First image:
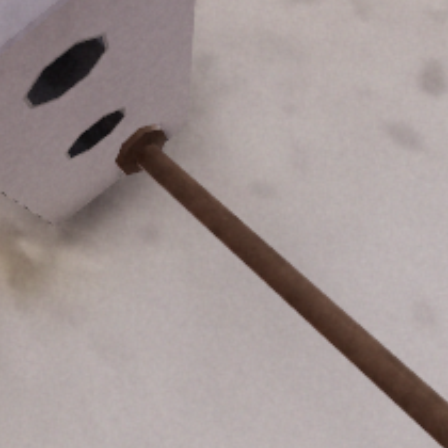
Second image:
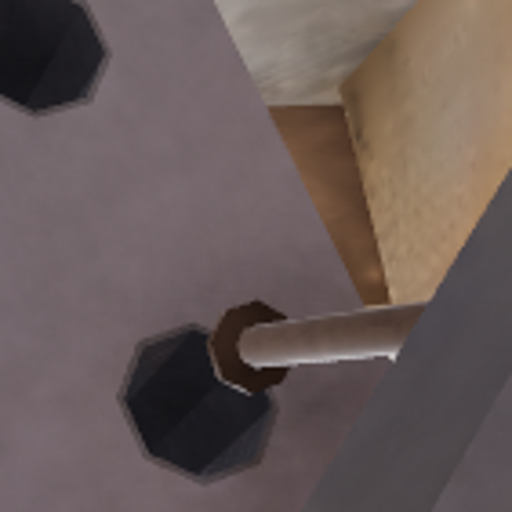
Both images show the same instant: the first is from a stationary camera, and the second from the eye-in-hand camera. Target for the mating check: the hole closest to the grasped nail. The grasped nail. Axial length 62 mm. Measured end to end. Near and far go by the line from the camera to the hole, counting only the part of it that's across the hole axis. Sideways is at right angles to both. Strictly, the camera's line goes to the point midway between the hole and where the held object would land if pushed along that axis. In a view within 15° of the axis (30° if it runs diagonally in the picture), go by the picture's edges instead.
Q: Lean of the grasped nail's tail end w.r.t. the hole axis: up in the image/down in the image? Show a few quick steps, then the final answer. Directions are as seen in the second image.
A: Leading end at (249, 347)
20 mm back along its center line: (377, 331)
If it were straight, that would be at (363, 232)
The difference has a component of 89.9 px down in the image
At about 14.68 px/mm, that's 89.9 / 14.68 = 6.1 mm
Its tail end leans asin(6.1 / 20) = 18° that way, so its leading end points up in the image
=> Down
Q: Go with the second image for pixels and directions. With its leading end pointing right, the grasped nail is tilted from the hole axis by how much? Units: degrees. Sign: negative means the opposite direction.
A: -4
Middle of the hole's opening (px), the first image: (66, 72)
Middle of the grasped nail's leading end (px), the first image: (138, 147)
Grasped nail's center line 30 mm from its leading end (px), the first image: (379, 365)
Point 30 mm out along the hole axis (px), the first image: (248, 285)
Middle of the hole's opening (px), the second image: (199, 402)
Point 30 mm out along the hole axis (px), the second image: (358, 243)
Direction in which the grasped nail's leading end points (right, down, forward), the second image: [-0.44, 0.12, 0.89]
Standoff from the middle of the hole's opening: 12.1 mm
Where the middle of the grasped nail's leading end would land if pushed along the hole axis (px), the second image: (192, 404)
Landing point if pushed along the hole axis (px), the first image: (71, 69)
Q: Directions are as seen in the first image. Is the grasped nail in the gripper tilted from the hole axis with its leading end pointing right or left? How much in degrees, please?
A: Left, 6°
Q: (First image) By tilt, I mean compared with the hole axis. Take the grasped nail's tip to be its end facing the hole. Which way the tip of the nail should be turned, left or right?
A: It should be turned to the right.
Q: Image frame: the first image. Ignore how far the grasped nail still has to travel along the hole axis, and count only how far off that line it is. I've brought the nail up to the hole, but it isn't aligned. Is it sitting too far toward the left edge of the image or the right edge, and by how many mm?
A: The right edge, 0.6 mm
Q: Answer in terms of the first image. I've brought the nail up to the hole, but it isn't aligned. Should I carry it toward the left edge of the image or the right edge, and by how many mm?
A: The left edge, 0.6 mm
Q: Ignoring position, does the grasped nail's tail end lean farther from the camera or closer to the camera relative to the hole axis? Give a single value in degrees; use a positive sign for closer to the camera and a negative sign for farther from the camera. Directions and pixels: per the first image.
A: 17
